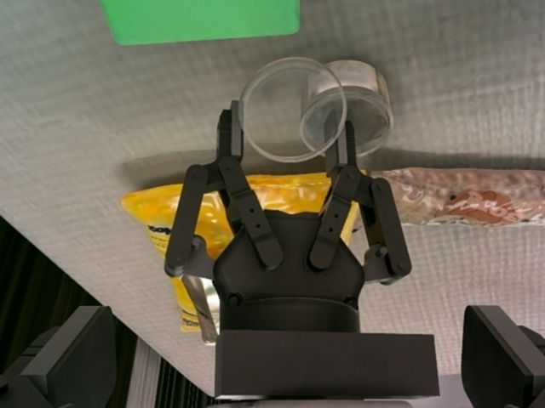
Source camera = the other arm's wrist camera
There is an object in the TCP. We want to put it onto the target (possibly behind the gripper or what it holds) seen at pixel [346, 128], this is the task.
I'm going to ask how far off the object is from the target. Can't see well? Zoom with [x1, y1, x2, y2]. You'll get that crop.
[170, 0, 510, 340]
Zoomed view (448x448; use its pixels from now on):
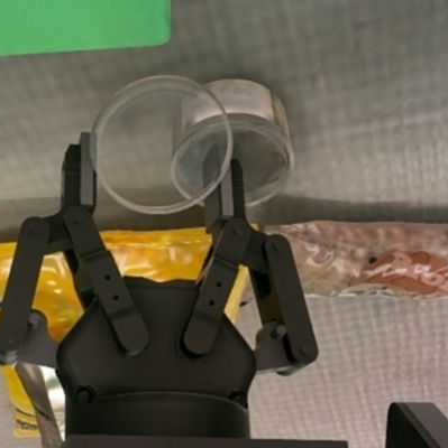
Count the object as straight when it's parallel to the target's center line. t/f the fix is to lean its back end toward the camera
false
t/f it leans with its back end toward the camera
true
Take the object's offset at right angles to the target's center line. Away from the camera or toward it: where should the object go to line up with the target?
Away from it
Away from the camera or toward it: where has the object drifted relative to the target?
Toward it
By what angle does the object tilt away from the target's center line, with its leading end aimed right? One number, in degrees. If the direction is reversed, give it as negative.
-10
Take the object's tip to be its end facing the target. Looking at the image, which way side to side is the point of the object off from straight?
Left
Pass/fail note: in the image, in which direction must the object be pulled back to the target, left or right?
Right
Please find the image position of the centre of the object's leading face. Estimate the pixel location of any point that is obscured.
x=160, y=144
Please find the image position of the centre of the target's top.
x=232, y=169
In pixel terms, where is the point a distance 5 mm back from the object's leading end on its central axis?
x=162, y=149
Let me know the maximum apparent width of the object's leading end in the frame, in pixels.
144
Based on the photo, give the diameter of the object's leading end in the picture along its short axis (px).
131
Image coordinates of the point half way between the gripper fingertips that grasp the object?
x=152, y=153
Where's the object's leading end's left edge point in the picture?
x=89, y=154
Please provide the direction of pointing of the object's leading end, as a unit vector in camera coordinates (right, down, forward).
[-0.13, -0.51, 0.85]
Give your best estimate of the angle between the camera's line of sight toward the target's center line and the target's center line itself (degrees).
45
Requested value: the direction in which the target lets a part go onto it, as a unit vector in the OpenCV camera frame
[0.01, -0.79, 0.62]
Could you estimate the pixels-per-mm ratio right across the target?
2.1
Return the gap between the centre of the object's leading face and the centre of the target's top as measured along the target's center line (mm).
12
